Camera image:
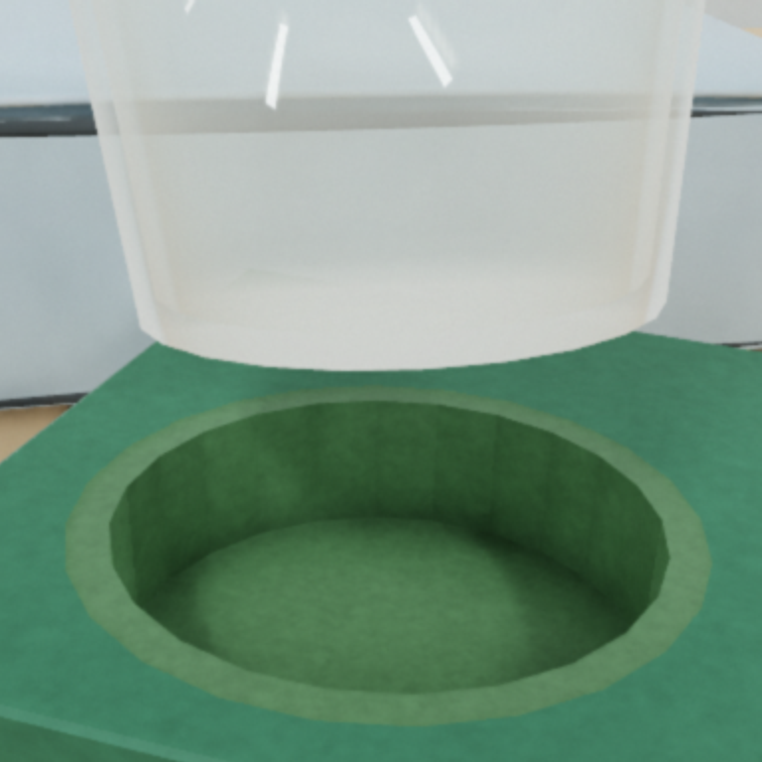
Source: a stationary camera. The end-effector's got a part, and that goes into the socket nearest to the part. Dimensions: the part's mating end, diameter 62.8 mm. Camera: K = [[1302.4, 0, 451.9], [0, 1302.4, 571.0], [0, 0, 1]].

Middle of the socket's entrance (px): (392, 521)
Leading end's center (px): (403, 299)
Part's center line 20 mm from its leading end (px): (395, 116)
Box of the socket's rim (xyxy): [109, 400, 670, 694]
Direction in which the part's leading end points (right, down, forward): [0.03, 0.91, 0.41]
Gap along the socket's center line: 25 mm
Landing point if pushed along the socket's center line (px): (396, 485)
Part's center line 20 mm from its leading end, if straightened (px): (409, 121)
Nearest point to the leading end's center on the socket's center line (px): (399, 329)
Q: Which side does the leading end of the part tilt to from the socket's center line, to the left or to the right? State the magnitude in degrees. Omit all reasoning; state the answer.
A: 5° right
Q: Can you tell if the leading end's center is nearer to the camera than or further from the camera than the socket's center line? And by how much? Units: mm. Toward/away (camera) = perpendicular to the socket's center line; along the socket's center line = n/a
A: 9 mm further
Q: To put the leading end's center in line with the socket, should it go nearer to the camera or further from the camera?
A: Nearer
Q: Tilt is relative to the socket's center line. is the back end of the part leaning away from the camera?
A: yes
